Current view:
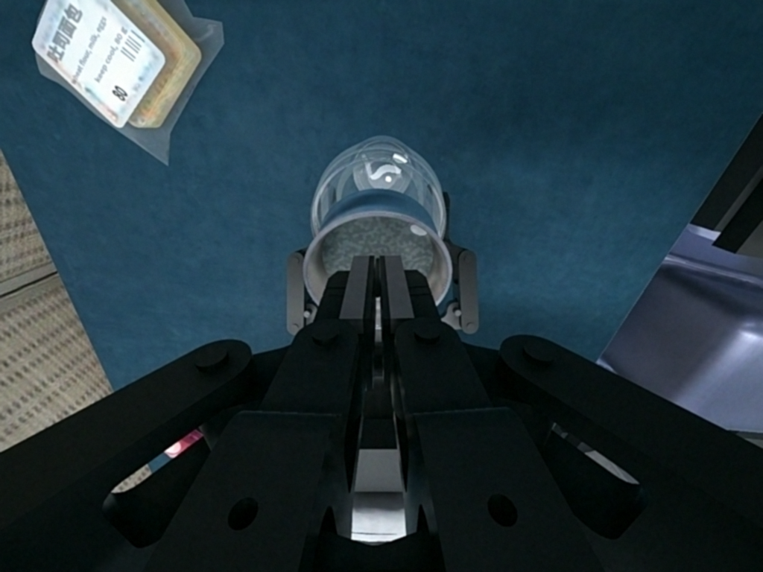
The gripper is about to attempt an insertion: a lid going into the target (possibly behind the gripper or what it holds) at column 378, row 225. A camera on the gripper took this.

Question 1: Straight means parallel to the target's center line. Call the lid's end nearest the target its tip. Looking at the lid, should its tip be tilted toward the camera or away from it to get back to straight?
away
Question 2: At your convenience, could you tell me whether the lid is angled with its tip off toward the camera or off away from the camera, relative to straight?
Toward
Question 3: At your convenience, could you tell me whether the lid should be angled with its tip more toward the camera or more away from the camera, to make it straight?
Away
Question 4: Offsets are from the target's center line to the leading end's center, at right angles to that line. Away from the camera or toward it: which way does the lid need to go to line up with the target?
toward
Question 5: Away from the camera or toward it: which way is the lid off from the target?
away
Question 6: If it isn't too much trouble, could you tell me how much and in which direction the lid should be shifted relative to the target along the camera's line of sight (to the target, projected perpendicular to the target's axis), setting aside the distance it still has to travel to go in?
3 mm toward the camera
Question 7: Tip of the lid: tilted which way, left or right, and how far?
2° to the left
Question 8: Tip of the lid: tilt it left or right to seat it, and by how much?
Right by 2°
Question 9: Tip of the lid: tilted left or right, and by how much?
Left by 2°
